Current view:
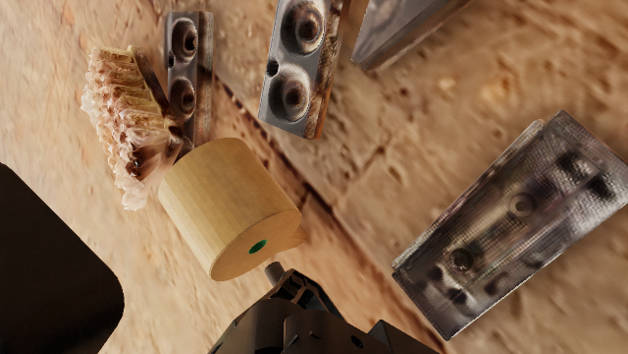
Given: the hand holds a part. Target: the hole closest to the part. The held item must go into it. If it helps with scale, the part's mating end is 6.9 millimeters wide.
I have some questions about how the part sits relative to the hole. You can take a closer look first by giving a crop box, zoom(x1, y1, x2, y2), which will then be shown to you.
zoom(200, 200, 300, 300)
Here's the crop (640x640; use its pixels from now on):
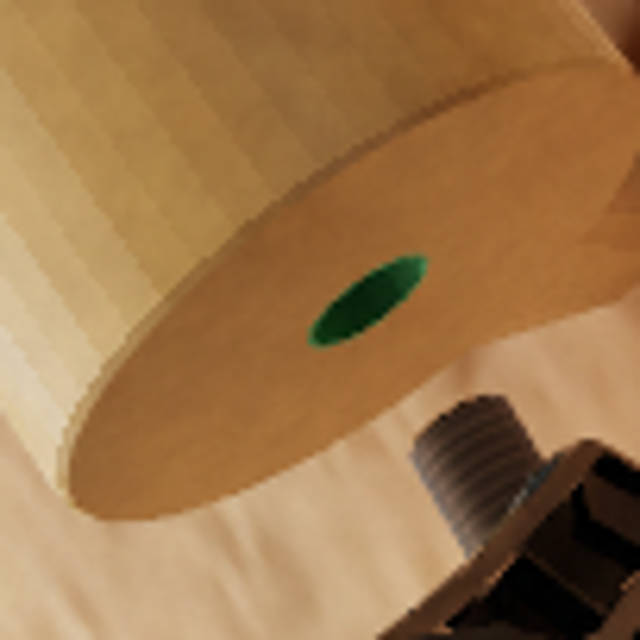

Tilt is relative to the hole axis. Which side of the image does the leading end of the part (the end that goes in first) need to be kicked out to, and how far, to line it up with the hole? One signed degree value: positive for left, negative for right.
5°

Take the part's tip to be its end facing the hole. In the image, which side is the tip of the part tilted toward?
Right

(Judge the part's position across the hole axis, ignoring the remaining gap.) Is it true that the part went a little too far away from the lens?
Yes

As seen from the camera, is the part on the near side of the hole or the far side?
far

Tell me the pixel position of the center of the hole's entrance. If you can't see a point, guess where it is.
[369, 301]

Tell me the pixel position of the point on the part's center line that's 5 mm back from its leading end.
[496, 491]

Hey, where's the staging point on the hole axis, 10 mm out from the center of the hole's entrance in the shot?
[464, 432]

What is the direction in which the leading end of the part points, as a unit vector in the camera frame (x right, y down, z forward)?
[-0.53, -0.76, 0.38]

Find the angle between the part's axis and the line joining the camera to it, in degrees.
74

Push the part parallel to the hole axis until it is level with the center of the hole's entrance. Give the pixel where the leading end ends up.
[378, 316]

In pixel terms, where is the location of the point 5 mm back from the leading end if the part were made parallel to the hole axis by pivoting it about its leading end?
[502, 487]
